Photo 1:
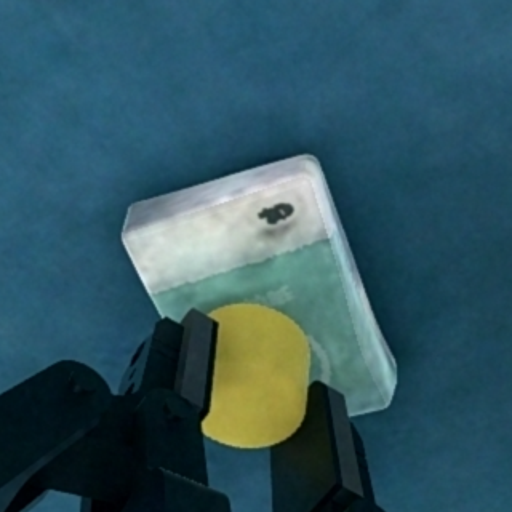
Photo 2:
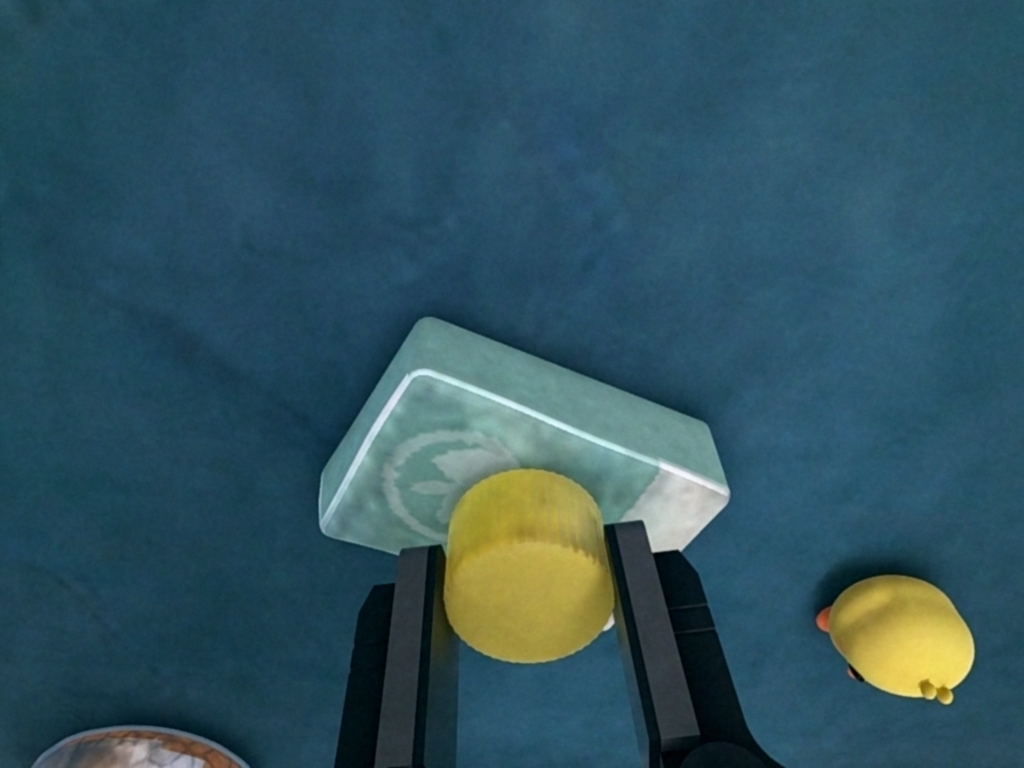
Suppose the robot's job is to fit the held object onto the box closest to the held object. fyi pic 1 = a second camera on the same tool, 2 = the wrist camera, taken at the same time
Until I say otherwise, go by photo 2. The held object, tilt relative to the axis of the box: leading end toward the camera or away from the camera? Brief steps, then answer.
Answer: If it were straight, the held object would be seen about 46° from end-on
It's seen about 41° from end-on
Its rear end leans 46 - 41 = 5° toward the camera, so its leading end points away from the camera
Final answer: away
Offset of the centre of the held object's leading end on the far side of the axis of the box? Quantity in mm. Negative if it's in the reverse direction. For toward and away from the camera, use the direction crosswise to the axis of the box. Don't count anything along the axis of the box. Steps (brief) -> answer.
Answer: Photo 2: leading end at (526, 530), box at (524, 522)
Photo 1: leading end at (250, 349), box at (262, 324)
Let g be the gap along the axis, d the offset away from photo 2's camera, and s the offset to the right in photo 2
s ≈ 0.1 mm
In photo 2 it looks 1.6 mm out along the axis: 0.72 g + 0.7 d = 1.6
In photo 1 it looks 6.4 mm out along the axis: 0.58 g - 0.68 d - 0.45 s = 6.4
Solving: g = 6.3 mm, d = -4.1 mm
Final answer: -4.1
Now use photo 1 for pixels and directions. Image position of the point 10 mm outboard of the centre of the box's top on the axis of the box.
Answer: (259, 348)
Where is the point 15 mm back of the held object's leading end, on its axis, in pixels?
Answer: (243, 392)
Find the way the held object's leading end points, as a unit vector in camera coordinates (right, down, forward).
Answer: [0.17, -0.53, 0.83]
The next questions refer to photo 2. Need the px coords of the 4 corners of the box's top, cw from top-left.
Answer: (412, 364), (736, 500), (606, 635), (316, 543)
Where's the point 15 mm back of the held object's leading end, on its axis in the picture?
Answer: (528, 587)
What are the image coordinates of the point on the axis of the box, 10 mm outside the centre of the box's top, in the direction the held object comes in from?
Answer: (527, 559)
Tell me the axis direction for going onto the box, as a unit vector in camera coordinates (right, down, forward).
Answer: [-0.04, -0.56, 0.83]
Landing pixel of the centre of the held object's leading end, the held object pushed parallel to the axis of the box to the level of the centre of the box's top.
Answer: (524, 508)
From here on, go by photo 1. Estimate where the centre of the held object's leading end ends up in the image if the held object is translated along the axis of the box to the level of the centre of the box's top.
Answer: (252, 334)
